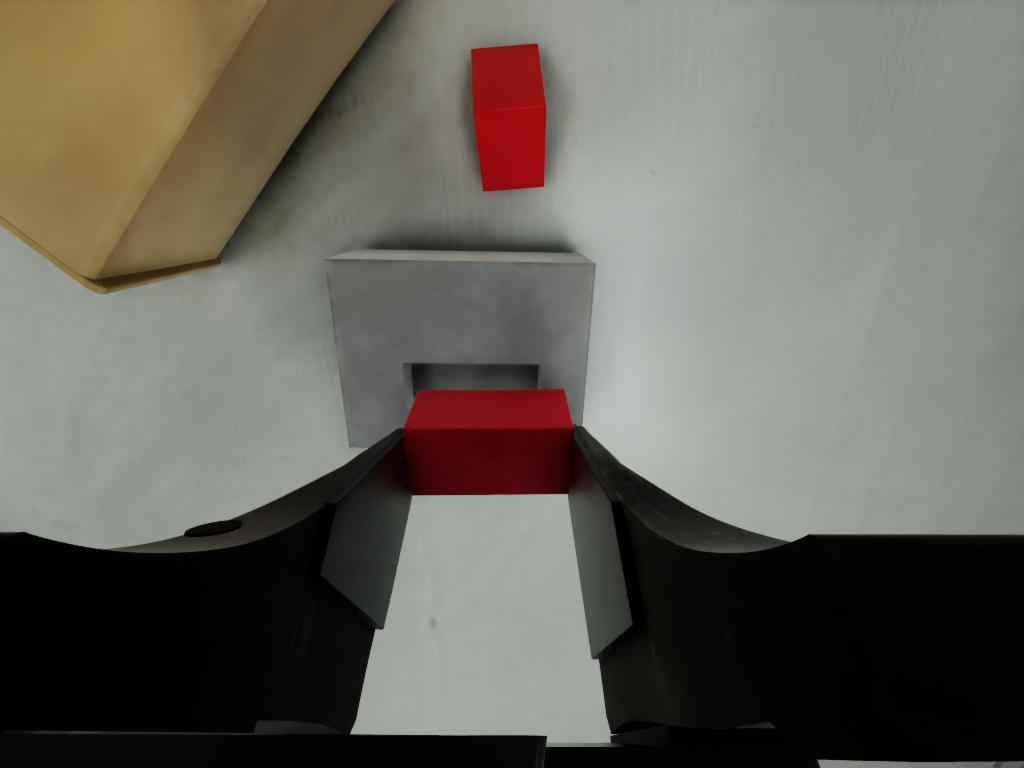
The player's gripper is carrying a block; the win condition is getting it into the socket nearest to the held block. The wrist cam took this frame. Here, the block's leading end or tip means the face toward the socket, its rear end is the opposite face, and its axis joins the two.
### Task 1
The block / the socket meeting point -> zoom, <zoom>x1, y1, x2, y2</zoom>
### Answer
<zoom>370, 220, 680, 530</zoom>
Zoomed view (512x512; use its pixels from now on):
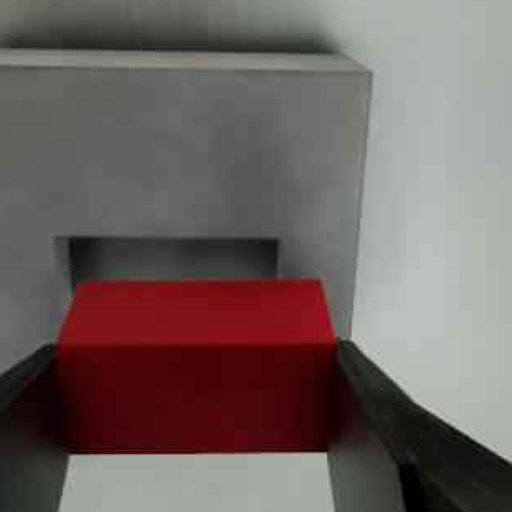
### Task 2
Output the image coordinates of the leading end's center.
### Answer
[201, 330]
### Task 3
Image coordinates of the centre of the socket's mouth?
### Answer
[169, 292]
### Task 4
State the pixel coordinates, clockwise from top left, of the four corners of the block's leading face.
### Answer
[78, 279], [321, 277], [316, 377], [90, 379]
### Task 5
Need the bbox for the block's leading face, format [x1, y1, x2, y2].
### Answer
[78, 277, 321, 379]
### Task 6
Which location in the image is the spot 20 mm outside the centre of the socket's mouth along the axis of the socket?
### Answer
[162, 329]
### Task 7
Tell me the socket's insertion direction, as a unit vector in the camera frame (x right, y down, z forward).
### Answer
[-0.01, -0.37, 0.93]
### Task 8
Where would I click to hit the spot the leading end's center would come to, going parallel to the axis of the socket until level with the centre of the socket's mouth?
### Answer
[204, 294]
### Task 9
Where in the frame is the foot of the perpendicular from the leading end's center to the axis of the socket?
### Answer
[163, 328]
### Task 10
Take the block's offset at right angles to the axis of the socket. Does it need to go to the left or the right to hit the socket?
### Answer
left
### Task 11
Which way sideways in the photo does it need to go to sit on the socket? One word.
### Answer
left
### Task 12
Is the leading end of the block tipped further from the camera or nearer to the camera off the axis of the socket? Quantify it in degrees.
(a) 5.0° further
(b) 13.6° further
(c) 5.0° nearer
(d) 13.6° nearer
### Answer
c
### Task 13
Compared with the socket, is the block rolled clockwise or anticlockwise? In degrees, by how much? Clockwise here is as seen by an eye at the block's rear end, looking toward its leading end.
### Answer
Anticlockwise, 1.4°
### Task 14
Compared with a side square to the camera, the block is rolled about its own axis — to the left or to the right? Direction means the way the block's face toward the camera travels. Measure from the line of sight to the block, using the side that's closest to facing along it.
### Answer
Left
